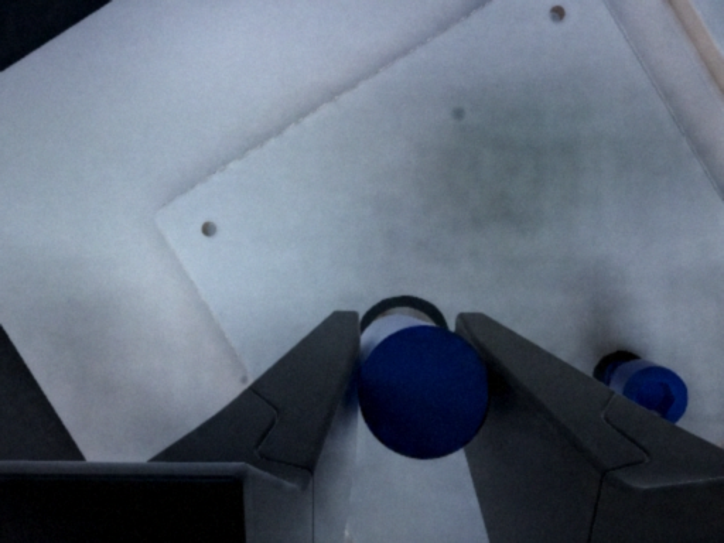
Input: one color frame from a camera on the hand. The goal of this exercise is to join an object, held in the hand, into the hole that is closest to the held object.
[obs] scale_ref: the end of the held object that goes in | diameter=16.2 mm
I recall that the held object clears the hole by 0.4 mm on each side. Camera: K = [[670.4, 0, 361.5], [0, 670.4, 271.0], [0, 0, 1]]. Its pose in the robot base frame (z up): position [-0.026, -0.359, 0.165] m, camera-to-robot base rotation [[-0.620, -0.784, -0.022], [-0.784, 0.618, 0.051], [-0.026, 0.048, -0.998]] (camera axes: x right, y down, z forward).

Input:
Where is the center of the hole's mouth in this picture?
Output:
[402, 344]

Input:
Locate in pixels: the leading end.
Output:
[397, 355]

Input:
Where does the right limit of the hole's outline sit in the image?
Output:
[441, 345]

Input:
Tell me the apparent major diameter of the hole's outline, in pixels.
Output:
77 px

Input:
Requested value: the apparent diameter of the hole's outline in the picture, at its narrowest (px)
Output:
75 px

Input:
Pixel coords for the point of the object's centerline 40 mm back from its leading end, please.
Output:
[416, 381]

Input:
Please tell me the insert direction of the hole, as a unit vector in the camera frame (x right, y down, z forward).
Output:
[0.03, -0.05, 1.00]

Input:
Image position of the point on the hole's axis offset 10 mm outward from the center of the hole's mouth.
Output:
[404, 352]

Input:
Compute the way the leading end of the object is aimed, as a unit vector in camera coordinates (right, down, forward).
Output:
[-0.01, 0.04, 1.00]

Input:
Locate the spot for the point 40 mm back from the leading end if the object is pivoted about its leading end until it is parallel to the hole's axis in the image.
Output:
[405, 407]

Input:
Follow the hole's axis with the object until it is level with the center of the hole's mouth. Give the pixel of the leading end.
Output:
[395, 340]

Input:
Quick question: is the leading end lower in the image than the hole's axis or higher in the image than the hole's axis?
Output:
higher

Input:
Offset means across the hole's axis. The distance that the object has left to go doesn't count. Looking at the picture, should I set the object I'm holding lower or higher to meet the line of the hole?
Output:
lower

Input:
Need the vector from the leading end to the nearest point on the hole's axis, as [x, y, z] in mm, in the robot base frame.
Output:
[-1.9, -0.7, 0.0]

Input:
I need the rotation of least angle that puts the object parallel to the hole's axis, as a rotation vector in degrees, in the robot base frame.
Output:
[-5, -3, 0]

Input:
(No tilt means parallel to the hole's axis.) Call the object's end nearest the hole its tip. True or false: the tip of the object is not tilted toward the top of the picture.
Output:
True

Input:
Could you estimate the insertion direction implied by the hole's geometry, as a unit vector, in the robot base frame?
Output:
[0.00, 0.00, -1.00]

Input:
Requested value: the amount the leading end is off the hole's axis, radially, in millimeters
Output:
2.0 mm
